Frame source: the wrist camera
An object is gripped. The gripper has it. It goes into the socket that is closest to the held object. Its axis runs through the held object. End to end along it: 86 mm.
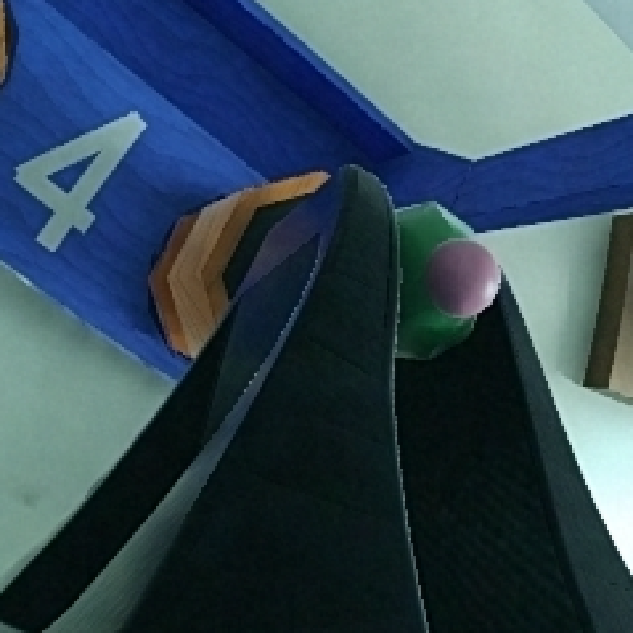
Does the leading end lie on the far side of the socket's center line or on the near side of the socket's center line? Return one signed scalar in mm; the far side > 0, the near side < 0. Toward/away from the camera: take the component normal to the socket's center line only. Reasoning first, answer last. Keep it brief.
Leading end at (234, 288), socket at (240, 289)
Gap along the axis ≈ 3.2 mm
Pushed straight in, it lands at (229, 288)
Its miss has a component of 10.9 px to the near side
Scale that way ≈ 3.73 px/mm
Offset = 10.9 / 3.73 = 2.9 mm
Final answer: -2.9

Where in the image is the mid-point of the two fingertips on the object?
(392, 255)

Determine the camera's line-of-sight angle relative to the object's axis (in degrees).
20°

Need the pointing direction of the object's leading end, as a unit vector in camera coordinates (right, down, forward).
[-0.47, 0.16, 0.87]

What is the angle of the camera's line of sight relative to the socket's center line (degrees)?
21°
